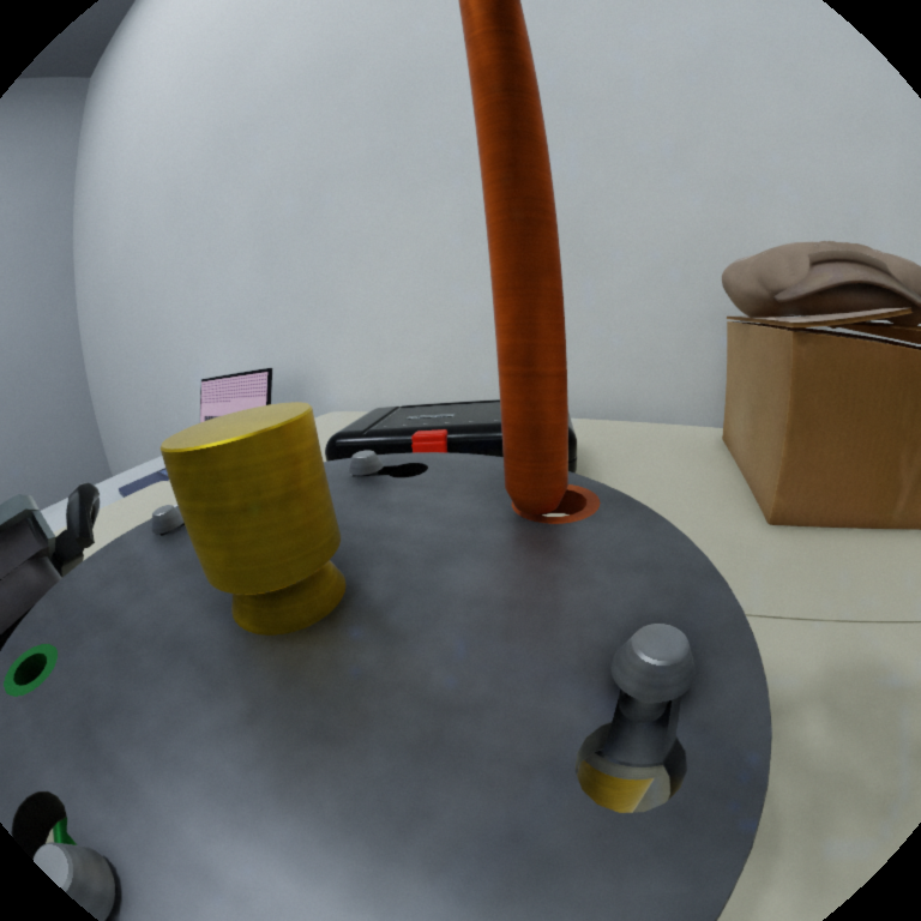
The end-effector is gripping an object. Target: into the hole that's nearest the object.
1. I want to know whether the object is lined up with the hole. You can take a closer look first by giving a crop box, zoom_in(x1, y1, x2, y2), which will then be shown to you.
zoom_in(420, 230, 750, 560)
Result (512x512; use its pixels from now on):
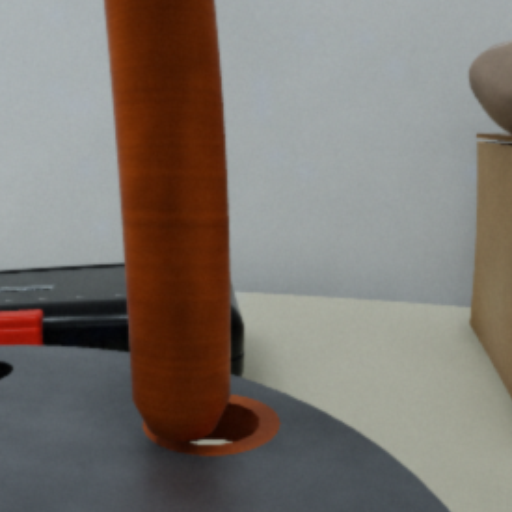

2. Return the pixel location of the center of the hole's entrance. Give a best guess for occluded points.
(211, 421)

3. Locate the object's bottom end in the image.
(181, 424)

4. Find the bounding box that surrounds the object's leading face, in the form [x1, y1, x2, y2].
[142, 407, 220, 443]

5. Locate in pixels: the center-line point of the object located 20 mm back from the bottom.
(177, 265)

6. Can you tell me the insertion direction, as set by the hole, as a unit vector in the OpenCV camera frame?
[0.10, 0.94, 0.34]

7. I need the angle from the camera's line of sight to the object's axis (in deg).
63

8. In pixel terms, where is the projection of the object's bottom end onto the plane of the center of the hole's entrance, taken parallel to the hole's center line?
(181, 434)

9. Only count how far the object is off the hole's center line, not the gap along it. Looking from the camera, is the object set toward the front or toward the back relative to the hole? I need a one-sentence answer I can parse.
It is set toward the front.

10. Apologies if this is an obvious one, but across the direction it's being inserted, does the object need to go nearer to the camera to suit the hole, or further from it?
further
